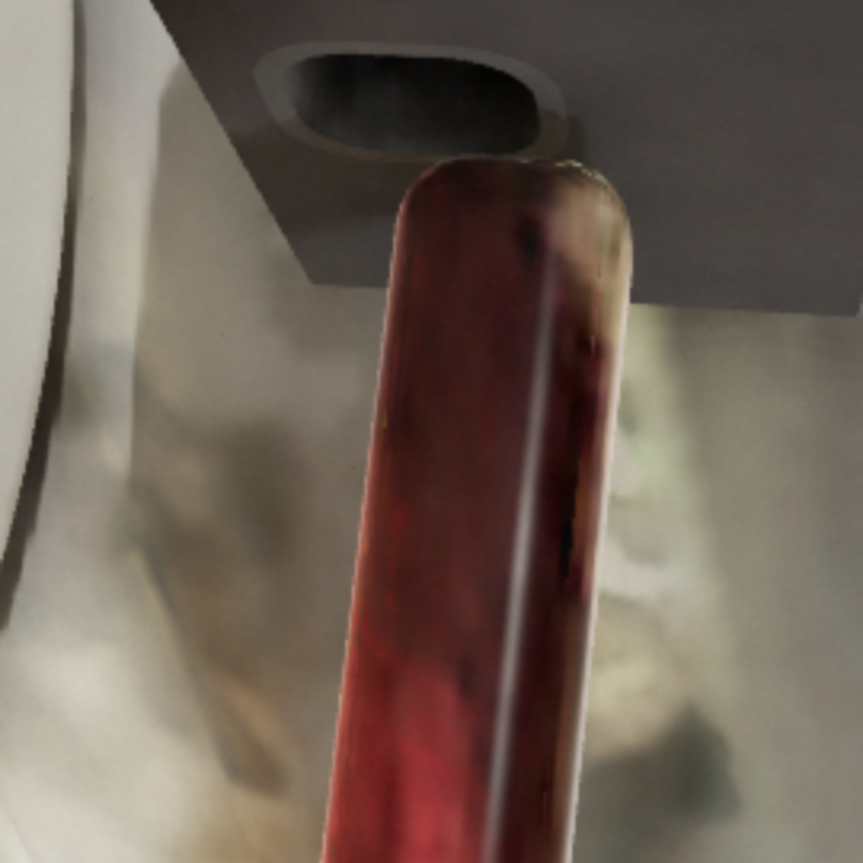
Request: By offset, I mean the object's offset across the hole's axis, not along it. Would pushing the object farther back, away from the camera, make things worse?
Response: Yes

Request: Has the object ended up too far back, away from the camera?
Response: Yes

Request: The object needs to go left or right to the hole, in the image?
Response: Left

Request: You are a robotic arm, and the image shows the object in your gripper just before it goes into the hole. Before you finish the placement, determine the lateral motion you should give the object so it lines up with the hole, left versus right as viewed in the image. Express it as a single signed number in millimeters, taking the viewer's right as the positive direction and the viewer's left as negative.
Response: -7.5 mm
